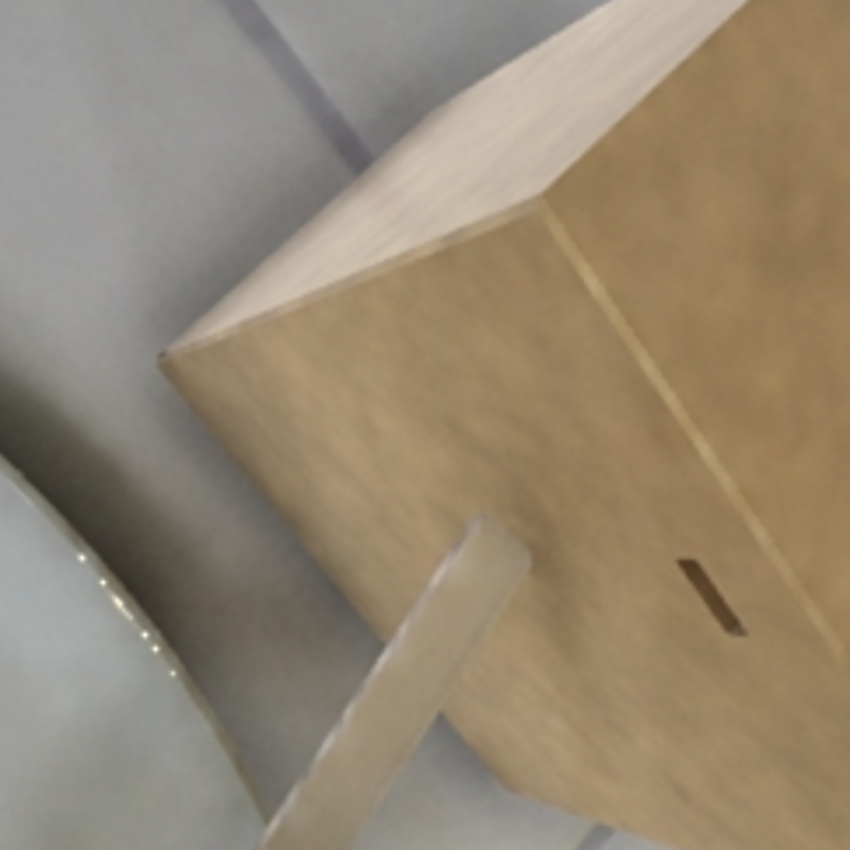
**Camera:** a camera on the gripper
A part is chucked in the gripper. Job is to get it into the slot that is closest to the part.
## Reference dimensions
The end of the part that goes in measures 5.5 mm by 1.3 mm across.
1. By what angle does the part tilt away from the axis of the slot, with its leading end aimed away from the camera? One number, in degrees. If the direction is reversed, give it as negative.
5
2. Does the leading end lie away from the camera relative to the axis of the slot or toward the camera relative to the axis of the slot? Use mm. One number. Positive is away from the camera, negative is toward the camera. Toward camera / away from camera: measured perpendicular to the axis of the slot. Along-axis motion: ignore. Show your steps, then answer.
Leading end at (506, 535), slot at (712, 597)
Gap along the axis ≈ 3.2 mm
Pushed straight in, it lands at (537, 504)
Its miss has a component of 51.4 px away from the camera
Scale that way ≈ 6.49 px/mm
Offset = 51.4 / 6.49 = 7.9 mm
Answer: 7.9
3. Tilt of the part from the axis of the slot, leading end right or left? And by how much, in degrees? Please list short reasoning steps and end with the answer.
Leading end at (506, 535)
20 mm back along its center line: (348, 774)
If it were straight, that would be at (299, 743)
The difference has a component of 58.0 px right
At about 15.72 px/mm, that's 58.0 / 15.72 = 3.7 mm
Its tail end leans asin(3.7 / 20) = 11° that way, so its leading end points left
Answer: Left, 11°
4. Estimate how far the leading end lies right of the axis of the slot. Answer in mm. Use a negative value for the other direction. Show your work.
Leading end at (506, 535), slot at (712, 597)
Gap along the axis ≈ 3.2 mm
Pushed straight in, it lands at (537, 504)
Its miss has a component of 190.3 px left
Scale that way ≈ 15.47 px/mm
Offset = 190.3 / 15.47 = 12.3 mm
Answer: -12.3
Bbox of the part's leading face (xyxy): [475, 508, 537, 562]
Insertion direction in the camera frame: [0.69, -0.70, 0.21]
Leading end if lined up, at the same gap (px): (679, 633)
